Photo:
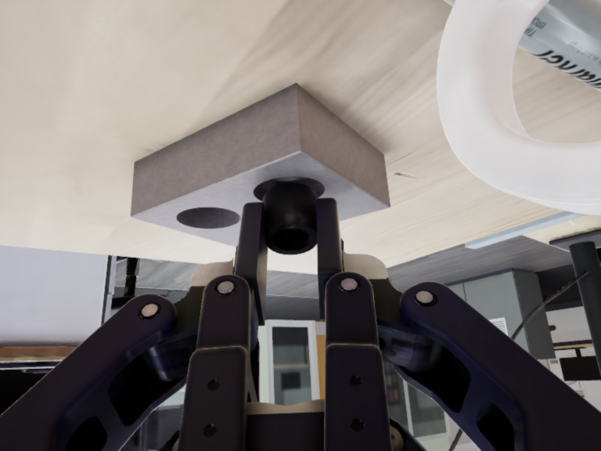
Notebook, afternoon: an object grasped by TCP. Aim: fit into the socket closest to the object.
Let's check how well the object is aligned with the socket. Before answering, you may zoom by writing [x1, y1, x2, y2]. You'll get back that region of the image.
[230, 160, 360, 290]
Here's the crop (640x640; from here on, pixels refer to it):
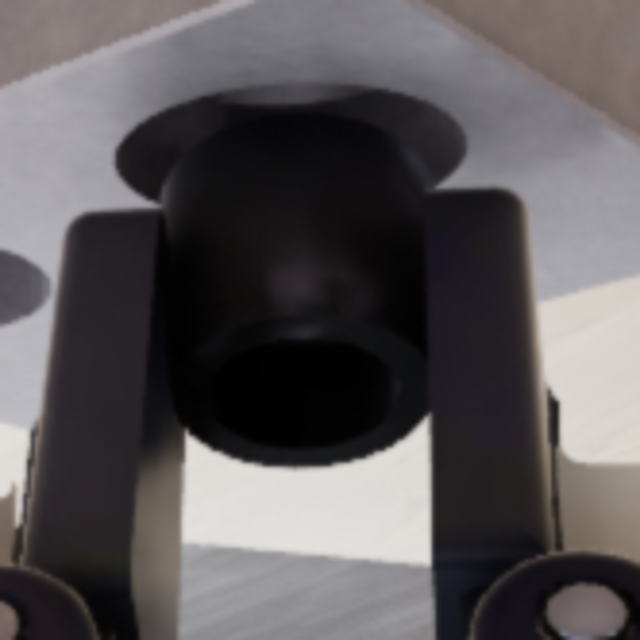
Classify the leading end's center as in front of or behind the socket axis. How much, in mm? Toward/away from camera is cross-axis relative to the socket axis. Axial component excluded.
0.6 mm behind
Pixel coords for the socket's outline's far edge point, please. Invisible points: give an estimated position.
(294, 222)
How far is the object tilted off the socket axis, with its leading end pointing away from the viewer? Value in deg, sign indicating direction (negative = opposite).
18.6
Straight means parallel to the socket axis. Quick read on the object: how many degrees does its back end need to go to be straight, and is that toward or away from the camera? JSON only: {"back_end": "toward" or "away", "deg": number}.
{"back_end": "away", "deg": 18.6}
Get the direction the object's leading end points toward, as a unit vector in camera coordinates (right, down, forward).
[-0.03, -0.79, 0.61]
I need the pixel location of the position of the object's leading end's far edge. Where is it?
(301, 292)
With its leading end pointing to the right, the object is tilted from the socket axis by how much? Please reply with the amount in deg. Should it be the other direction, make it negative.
1.3
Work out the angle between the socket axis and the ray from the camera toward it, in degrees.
66.9
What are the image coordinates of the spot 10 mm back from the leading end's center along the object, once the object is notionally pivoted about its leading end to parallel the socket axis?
(305, 335)
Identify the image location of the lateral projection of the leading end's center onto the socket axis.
(293, 203)
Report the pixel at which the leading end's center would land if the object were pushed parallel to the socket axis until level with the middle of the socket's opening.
(296, 160)
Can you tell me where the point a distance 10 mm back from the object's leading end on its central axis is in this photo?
(300, 314)
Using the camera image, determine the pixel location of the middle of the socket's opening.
(291, 157)
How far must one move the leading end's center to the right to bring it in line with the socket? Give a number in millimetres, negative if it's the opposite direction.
-0.4
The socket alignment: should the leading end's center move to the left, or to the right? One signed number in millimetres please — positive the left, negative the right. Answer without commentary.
0.4
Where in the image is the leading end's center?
(298, 206)
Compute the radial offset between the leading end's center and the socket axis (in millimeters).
0.7
